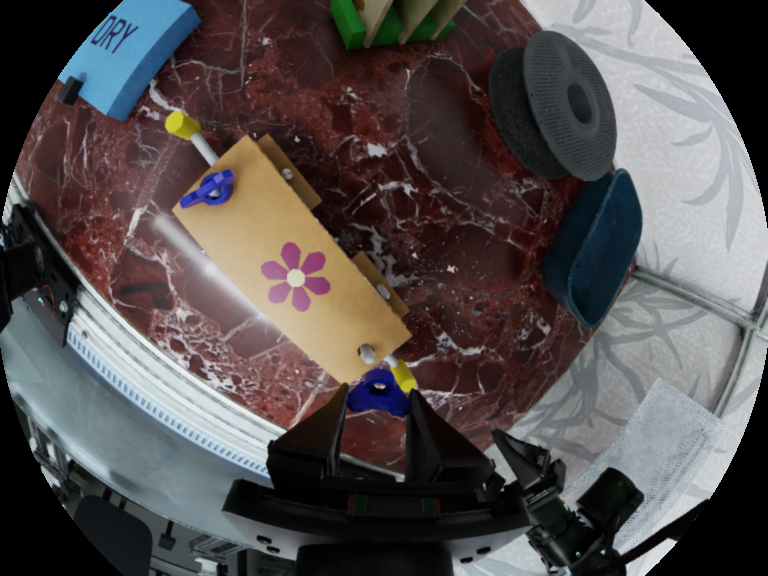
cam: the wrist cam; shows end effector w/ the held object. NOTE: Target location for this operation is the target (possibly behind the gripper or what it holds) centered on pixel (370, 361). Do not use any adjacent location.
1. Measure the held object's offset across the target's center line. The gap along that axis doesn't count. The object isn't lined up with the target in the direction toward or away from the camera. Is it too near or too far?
Too near
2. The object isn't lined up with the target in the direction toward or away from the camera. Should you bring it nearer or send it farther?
Farther
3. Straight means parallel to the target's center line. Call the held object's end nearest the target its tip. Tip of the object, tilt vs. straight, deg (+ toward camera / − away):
-6°
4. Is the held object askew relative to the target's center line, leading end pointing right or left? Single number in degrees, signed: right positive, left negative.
14
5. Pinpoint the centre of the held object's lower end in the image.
[379, 380]
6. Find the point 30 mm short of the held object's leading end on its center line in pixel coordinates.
[378, 410]
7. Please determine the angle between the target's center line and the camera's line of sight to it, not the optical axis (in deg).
37 degrees
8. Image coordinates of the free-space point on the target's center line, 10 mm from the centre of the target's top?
[373, 368]
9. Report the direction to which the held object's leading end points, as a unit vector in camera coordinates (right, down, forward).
[0.01, -0.30, 0.95]
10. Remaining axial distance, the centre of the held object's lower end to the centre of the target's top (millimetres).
29.8 mm
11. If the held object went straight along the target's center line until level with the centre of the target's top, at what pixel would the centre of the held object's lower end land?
[369, 356]
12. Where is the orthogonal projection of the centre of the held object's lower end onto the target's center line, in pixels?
[379, 385]
